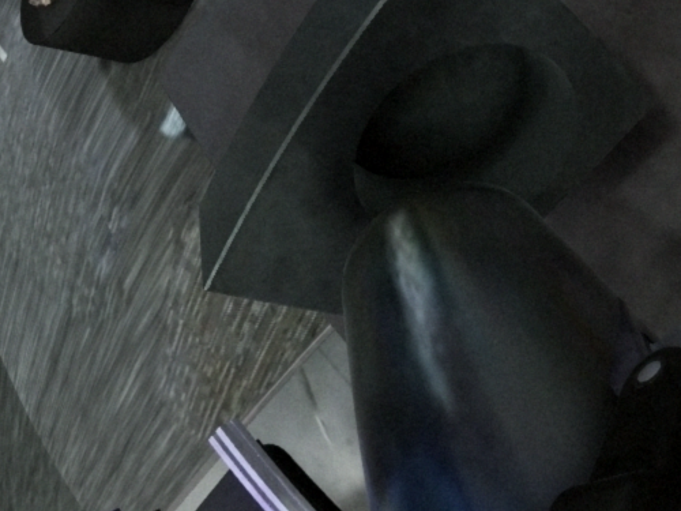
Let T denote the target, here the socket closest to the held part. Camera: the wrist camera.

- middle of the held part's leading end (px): [441, 262]
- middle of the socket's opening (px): [473, 154]
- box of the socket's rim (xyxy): [354, 43, 576, 242]
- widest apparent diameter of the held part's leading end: 203 px
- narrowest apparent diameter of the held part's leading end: 132 px
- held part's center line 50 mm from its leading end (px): [512, 407]
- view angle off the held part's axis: 50°
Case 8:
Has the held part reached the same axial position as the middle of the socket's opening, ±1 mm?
no
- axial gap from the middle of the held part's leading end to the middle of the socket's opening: 21.9 mm
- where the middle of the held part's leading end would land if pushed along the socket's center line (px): [416, 213]
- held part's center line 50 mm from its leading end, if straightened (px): [517, 409]
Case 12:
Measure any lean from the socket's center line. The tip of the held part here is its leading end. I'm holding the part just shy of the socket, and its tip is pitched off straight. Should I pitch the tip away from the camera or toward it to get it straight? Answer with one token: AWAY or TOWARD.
TOWARD
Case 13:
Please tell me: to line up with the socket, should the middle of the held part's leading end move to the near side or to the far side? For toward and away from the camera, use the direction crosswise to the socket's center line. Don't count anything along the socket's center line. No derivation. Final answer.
near side
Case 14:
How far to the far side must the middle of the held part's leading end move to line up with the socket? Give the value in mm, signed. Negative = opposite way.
-10.1
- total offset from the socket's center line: 26.6 mm
